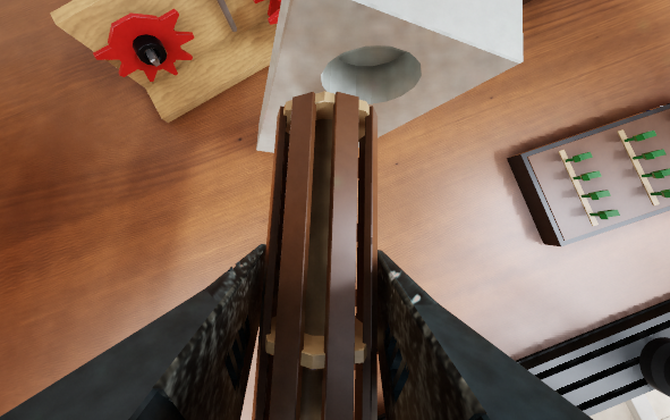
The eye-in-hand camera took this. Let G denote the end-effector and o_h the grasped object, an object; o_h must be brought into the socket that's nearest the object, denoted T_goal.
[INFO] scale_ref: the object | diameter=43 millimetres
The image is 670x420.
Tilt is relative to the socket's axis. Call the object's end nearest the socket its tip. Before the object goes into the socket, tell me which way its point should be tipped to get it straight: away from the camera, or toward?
Toward

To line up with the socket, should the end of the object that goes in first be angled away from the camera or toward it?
toward

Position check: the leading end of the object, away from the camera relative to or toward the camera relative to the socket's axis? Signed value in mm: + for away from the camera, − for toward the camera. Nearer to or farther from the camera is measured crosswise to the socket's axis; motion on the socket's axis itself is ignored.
-4.9

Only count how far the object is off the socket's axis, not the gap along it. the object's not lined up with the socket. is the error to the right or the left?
to the left

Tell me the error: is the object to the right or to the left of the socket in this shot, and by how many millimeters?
To the left, 17.9 millimeters

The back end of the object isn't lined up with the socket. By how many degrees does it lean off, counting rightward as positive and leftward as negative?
+2°

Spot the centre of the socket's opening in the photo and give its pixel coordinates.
(368, 81)

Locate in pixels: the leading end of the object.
(326, 120)

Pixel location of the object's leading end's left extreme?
(278, 121)

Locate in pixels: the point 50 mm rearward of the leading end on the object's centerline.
(321, 234)

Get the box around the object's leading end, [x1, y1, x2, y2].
[277, 90, 376, 140]

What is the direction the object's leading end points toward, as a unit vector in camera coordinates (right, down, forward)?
[0.05, -0.98, 0.17]

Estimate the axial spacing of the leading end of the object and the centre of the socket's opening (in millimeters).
21.6 mm

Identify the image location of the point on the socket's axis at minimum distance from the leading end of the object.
(366, 125)

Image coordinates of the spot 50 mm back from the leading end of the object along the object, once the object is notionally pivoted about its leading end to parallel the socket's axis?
(319, 234)

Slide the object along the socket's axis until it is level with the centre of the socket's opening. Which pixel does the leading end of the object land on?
(329, 74)
